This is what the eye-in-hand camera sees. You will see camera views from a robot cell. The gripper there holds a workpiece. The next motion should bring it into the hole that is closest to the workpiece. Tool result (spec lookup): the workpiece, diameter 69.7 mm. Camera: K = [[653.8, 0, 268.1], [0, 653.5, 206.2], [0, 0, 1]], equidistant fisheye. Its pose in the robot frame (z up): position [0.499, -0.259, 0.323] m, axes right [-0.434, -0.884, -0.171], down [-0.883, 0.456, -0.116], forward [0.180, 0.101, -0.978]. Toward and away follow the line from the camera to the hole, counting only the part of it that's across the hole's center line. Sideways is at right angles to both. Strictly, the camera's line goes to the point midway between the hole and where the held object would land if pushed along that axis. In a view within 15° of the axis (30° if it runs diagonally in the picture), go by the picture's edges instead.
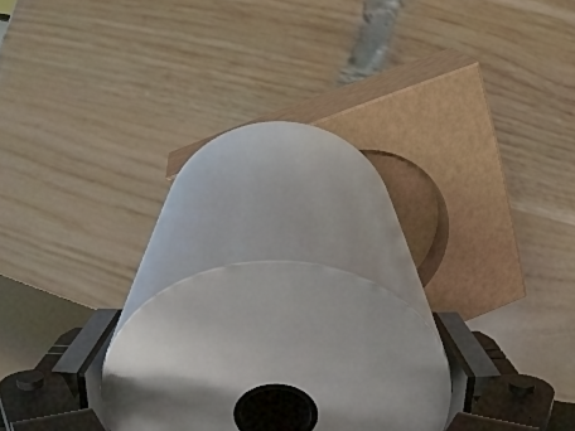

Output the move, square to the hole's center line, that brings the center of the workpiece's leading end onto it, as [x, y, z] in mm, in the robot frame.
[-26.3, -19.1, -17.9]
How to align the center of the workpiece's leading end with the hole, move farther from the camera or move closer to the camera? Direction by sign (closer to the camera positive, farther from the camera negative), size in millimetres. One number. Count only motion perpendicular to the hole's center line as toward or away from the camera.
-29
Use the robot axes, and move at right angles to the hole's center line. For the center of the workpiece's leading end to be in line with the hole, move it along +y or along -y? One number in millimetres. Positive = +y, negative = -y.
-19
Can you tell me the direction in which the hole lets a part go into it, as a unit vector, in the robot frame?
[0.57, -0.01, -0.82]
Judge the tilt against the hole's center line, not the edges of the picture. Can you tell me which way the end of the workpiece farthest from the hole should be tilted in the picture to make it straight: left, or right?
Right
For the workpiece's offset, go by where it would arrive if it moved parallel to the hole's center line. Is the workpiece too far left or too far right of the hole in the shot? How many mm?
Left, 23 mm
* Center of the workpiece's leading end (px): [278, 232]
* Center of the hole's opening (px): [356, 242]
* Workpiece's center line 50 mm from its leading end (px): [277, 327]
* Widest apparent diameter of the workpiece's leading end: 229 px
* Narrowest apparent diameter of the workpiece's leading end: 206 px
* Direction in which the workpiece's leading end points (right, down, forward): [0.02, -0.41, 0.91]
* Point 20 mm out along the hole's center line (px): [369, 269]
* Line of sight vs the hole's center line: 30.4°
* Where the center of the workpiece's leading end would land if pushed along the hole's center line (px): [269, 195]
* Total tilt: 6.7°
